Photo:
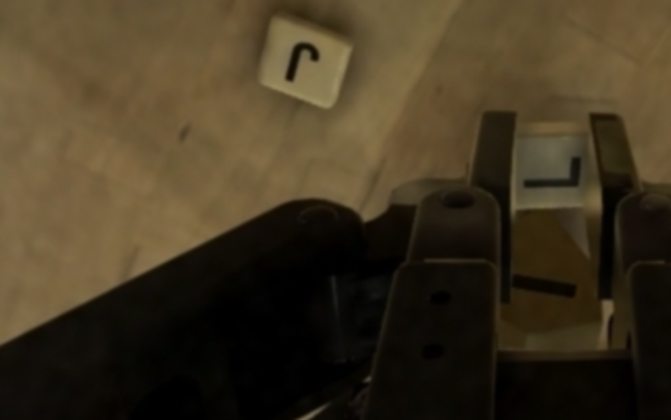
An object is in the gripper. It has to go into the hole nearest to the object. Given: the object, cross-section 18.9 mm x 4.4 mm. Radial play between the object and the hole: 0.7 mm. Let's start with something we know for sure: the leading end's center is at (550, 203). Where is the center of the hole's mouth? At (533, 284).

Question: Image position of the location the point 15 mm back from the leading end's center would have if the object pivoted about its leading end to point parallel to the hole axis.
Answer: (564, 139)
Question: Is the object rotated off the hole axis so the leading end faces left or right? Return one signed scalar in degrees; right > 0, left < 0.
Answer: 7.7
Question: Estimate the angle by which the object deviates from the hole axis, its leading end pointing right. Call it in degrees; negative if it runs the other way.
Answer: 7.7
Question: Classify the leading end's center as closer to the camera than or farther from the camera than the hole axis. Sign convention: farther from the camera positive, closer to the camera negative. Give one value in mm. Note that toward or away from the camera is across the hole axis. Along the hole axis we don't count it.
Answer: -4.8
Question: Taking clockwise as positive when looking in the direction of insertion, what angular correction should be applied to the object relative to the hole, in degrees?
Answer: 10.1°
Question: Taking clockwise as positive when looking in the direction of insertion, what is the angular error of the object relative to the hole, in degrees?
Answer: -10.1°
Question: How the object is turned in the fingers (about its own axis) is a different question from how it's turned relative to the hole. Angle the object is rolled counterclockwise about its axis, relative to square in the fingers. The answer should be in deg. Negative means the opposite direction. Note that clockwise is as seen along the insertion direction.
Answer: 6.0
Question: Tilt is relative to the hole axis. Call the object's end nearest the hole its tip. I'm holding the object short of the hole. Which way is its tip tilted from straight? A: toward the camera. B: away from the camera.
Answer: B
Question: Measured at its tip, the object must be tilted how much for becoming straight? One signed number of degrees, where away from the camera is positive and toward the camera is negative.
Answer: -10.5°
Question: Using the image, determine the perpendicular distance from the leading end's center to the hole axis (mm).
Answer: 4.8 mm
